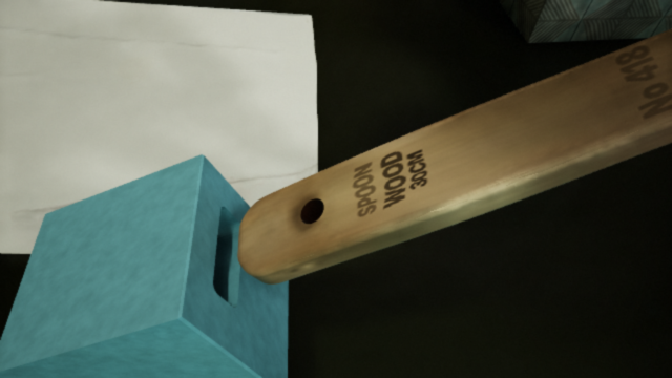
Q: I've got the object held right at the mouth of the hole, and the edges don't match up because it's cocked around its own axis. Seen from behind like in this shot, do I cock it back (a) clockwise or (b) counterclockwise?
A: a
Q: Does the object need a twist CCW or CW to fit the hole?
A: It needs a 4° twist CW.
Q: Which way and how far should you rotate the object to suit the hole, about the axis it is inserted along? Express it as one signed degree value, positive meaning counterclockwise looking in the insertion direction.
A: -4°
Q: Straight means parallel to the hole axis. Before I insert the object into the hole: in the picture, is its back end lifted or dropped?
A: Lifted
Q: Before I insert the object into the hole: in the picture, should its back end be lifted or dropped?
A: Dropped
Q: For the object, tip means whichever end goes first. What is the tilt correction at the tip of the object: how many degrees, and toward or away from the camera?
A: 8° toward the camera
